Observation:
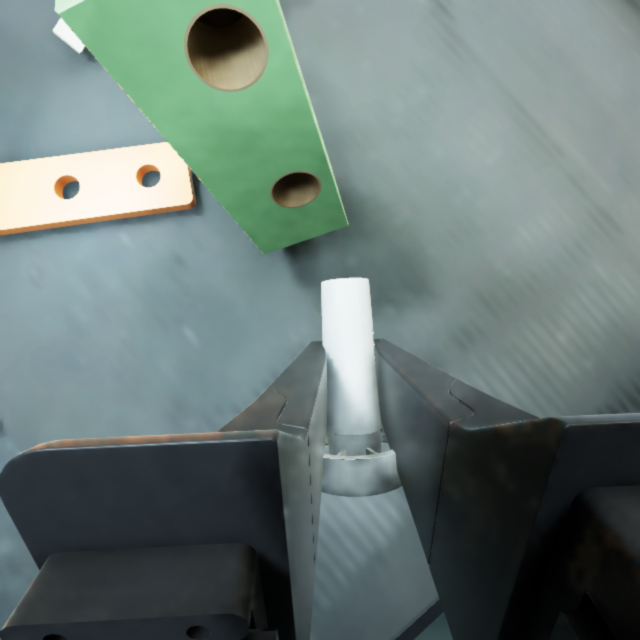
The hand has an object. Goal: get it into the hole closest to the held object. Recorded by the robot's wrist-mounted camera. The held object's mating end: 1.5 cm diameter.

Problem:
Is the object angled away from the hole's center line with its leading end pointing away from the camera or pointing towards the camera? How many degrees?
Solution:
19° towards
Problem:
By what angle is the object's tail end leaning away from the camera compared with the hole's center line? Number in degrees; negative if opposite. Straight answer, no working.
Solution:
+19
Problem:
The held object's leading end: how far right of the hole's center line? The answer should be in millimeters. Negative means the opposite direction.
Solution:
+7
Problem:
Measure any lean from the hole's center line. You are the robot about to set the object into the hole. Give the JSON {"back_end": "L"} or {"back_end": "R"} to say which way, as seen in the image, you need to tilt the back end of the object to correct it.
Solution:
{"back_end": "R"}
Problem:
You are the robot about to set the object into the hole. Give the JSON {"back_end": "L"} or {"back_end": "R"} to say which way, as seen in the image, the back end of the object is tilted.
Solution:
{"back_end": "L"}
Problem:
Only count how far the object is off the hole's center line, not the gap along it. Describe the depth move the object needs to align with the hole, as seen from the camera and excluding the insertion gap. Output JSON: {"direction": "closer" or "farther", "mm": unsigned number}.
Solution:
{"direction": "farther", "mm": 1}
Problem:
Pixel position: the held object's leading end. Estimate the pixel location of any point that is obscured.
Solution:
(344, 280)
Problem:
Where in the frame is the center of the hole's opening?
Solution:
(296, 190)
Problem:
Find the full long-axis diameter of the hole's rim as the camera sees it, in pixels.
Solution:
48
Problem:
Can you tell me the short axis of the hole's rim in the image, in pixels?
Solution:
33
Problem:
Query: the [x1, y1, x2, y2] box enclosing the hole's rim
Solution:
[272, 172, 319, 206]
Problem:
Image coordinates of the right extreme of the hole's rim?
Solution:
(319, 184)
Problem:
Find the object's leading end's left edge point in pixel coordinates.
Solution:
(320, 282)
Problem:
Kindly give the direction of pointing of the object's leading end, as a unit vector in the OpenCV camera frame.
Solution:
[-0.06, -1.00, 0.01]
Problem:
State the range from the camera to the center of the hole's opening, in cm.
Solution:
12.5 cm
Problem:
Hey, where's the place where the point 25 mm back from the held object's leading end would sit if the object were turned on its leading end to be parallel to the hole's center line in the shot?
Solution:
(367, 364)
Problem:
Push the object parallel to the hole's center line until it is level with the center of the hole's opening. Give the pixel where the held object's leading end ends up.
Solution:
(317, 181)
